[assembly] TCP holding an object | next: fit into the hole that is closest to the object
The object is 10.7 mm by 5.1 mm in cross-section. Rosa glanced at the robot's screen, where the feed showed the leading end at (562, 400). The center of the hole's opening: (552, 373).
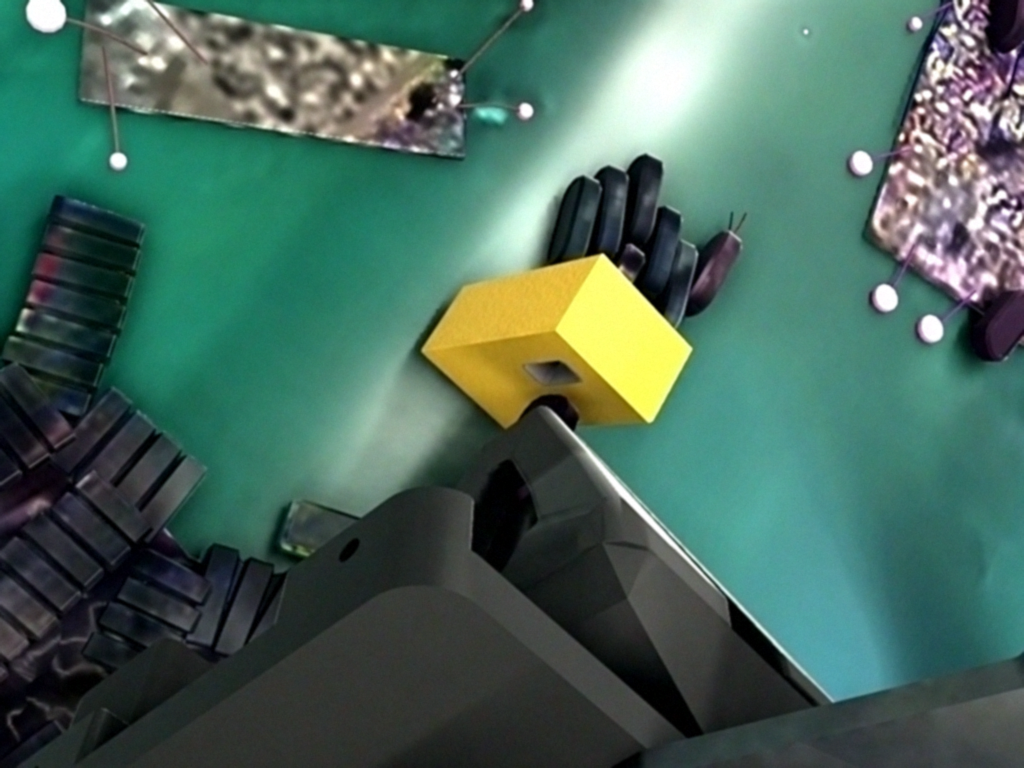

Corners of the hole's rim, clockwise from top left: (522, 365), (561, 360), (583, 381), (543, 385)
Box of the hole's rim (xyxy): [522, 360, 583, 385]
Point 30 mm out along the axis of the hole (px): (466, 515)
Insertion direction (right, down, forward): [0.48, -0.78, 0.40]
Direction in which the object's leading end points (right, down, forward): [0.53, -0.77, 0.37]
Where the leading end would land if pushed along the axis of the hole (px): (565, 395)
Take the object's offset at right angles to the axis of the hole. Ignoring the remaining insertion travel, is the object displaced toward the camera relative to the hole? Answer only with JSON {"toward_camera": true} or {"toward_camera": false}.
{"toward_camera": false}
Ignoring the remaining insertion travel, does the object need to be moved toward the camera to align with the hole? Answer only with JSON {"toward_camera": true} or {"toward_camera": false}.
{"toward_camera": true}
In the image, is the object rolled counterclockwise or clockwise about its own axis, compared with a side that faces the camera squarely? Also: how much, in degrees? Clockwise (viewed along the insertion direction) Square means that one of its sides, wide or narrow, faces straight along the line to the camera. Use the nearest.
Clockwise, 35.5°
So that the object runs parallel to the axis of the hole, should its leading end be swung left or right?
Left
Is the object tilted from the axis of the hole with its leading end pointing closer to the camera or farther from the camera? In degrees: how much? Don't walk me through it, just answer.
Closer, 2.0°
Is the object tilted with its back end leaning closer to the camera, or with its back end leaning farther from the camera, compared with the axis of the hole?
Farther
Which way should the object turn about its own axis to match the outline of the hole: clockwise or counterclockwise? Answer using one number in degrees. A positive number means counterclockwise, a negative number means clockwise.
6.6
